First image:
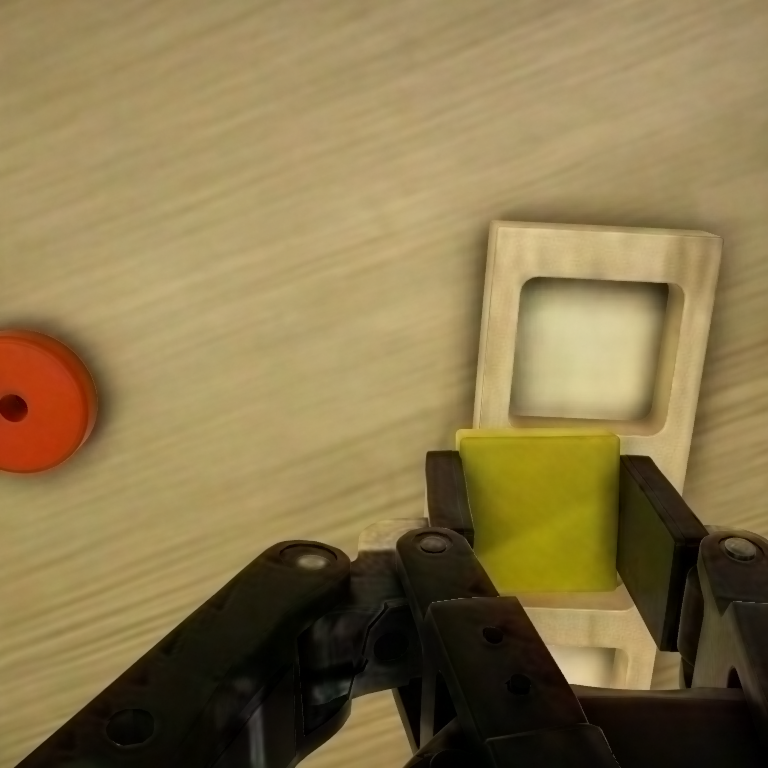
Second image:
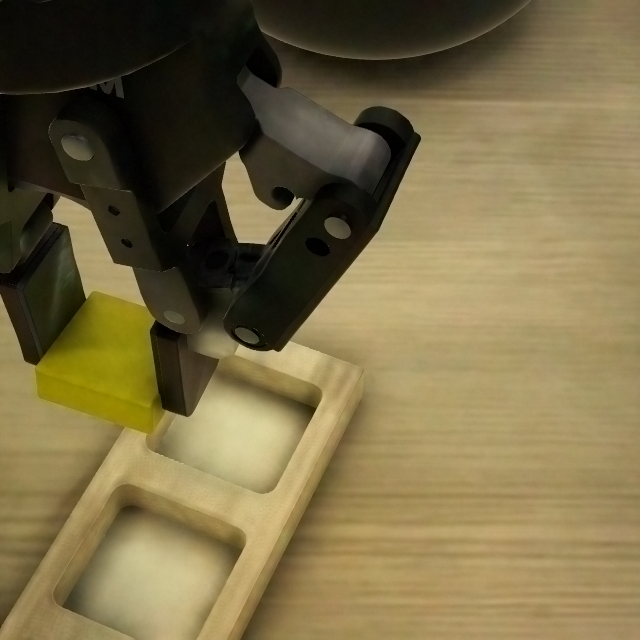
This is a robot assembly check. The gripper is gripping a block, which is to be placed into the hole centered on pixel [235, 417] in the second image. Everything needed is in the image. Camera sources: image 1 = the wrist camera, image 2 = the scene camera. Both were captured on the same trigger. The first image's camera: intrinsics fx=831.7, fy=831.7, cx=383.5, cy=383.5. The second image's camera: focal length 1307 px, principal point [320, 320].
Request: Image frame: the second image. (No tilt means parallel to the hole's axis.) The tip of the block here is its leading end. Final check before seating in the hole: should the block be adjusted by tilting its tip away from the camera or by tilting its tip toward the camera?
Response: It should be adjusted by tilting its tip 9° away from the camera.
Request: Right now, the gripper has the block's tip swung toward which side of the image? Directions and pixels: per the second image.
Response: Left
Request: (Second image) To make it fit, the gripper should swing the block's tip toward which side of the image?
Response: Right
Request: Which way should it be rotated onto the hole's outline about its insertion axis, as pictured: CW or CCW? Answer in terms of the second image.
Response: CW
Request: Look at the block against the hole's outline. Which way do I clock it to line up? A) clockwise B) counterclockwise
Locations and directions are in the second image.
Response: A
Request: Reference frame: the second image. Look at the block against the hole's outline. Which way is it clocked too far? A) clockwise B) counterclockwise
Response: B
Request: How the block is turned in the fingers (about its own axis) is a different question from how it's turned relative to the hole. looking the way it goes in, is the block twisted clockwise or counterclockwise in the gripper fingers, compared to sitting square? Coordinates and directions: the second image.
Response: counterclockwise
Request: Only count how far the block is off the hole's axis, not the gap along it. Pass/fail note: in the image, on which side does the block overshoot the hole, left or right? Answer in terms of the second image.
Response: Left
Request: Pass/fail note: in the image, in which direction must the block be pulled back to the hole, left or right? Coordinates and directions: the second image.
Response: Right
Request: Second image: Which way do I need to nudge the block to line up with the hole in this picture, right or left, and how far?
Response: Right, 29 mm
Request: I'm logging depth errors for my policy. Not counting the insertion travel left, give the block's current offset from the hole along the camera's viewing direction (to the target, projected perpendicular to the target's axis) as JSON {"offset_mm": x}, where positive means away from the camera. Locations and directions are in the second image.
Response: {"offset_mm": -8}
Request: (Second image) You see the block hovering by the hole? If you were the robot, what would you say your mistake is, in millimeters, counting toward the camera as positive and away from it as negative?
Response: +8 mm
